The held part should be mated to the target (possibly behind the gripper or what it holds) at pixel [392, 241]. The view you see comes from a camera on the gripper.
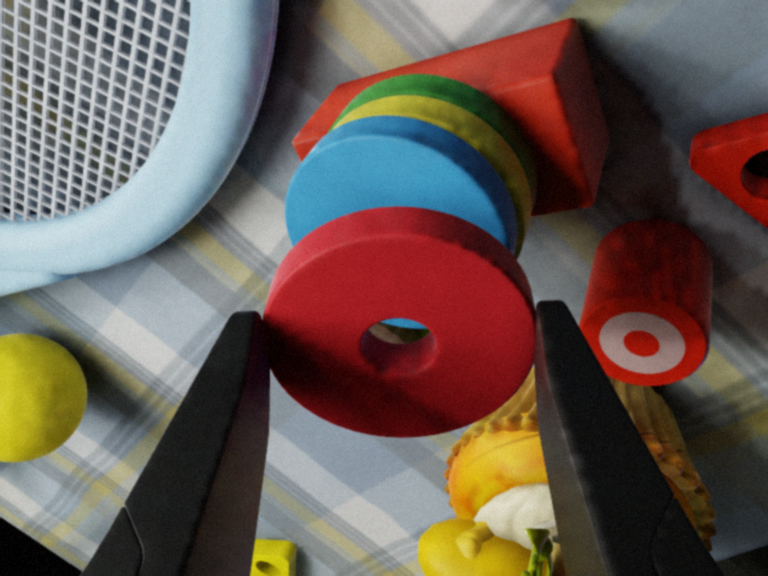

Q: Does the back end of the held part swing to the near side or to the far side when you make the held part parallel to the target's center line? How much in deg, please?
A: Far side, 8 degrees

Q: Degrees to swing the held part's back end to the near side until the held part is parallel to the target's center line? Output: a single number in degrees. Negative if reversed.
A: -8

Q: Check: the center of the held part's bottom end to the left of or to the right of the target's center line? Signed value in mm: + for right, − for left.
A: +7.1

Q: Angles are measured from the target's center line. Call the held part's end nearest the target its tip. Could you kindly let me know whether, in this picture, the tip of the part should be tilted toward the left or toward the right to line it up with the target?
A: The tip should be tilted toward the right.

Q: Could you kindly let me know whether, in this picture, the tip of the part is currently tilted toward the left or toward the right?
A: The tip is tilted toward the left.
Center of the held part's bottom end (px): [400, 315]
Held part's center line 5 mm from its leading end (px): [399, 336]
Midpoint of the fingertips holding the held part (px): [388, 321]
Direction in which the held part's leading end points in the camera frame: [0.04, -0.63, 0.78]

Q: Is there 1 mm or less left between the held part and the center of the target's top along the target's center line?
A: No
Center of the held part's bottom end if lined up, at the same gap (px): [357, 305]
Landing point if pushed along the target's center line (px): [431, 249]
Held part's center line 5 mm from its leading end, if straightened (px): [390, 335]
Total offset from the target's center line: 7.5 mm
